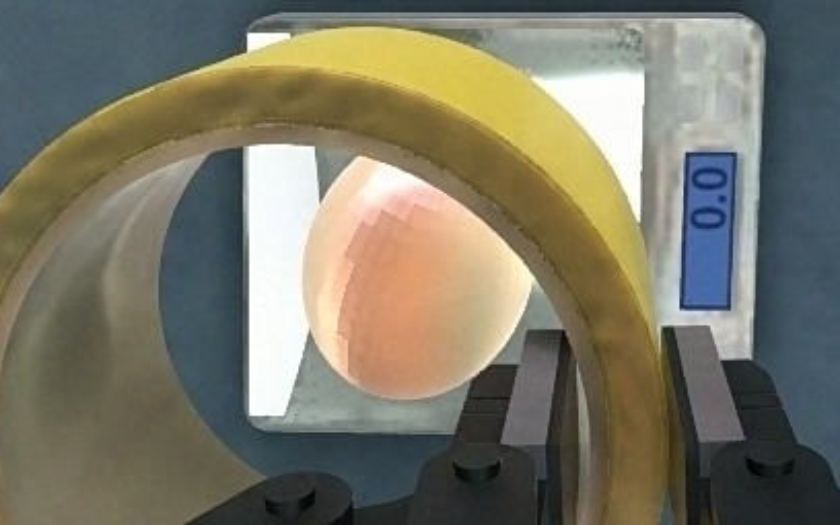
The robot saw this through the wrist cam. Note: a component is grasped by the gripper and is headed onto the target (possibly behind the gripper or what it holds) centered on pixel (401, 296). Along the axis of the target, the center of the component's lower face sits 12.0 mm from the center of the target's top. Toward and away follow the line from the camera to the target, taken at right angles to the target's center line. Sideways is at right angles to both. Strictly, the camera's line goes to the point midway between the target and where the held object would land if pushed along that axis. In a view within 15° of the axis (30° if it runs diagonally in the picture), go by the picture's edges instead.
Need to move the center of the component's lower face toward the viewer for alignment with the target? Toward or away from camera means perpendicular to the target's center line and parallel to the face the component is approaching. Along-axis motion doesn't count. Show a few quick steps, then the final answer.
Leading end at (373, 301), target at (401, 296)
Gap along the axis ≈ 12.0 mm
Pushed straight on, it lands at (386, 280)
Its miss has a component of 7.0 px toward the viewer
Scale that way ≈ 4.93 px/mm
Offset = 7.0 / 4.93 = 1.4 mm
Answer: No
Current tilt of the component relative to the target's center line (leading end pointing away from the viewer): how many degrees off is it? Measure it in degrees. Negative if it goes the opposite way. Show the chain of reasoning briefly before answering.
Leading end at (373, 301)
50 mm back along its center line: (293, 432)
If it were straight, that would be at (297, 430)
The difference has a component of 4.2 px away from the viewer
At about 6.92 px/mm, that's 4.2 / 6.92 = 0.6 mm
Its back end leans asin(0.6 / 50) = 1° that way, so its leading end points toward the viewer
Answer: -1
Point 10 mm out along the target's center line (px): (391, 315)
